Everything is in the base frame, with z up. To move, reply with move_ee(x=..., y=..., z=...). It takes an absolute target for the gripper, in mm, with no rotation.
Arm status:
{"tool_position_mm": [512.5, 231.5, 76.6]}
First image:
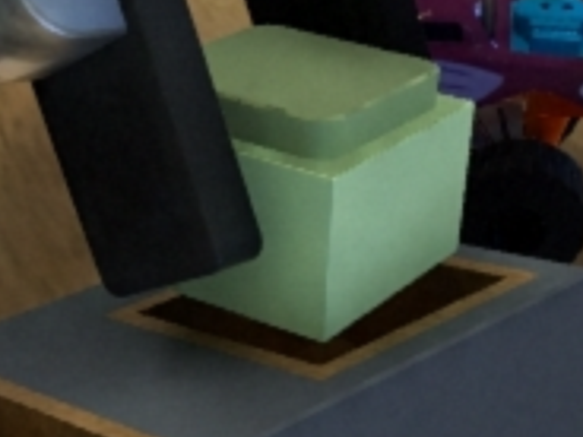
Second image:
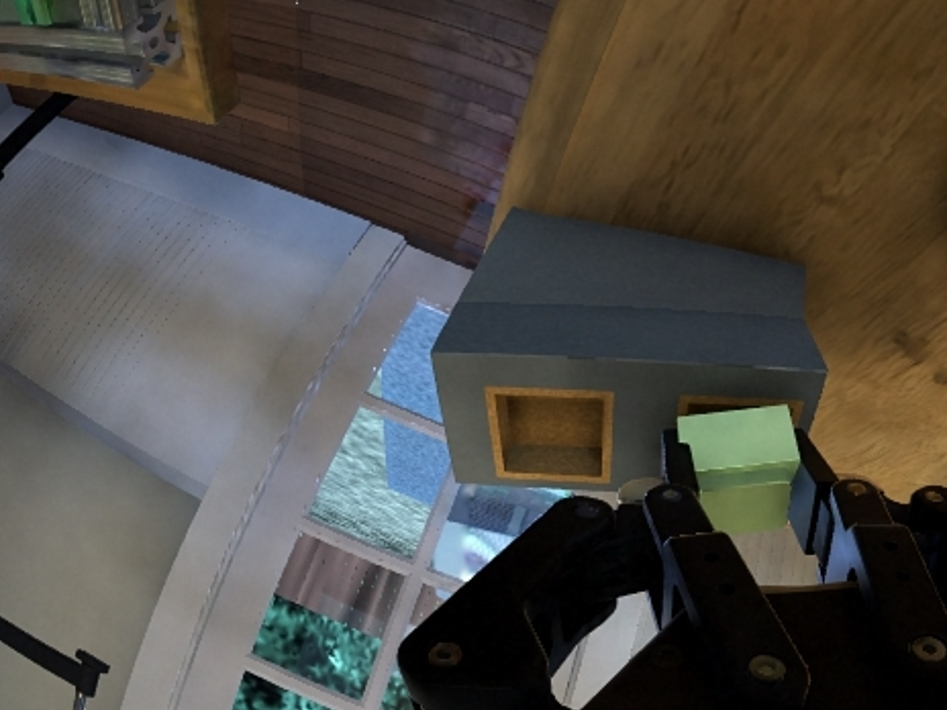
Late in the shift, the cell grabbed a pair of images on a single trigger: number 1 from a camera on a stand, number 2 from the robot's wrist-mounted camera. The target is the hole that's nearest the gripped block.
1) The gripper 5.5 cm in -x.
move_ee(x=457.5, y=231.5, z=76.6)
